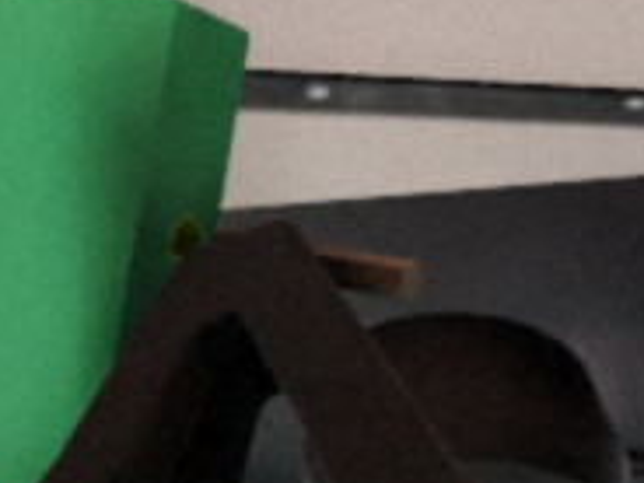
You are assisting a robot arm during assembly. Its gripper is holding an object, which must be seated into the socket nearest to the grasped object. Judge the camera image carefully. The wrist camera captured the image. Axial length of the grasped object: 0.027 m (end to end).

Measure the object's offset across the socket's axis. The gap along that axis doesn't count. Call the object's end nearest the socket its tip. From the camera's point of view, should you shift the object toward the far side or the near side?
The far side

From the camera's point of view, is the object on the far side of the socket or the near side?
The near side

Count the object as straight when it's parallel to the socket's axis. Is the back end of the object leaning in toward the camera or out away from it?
toward
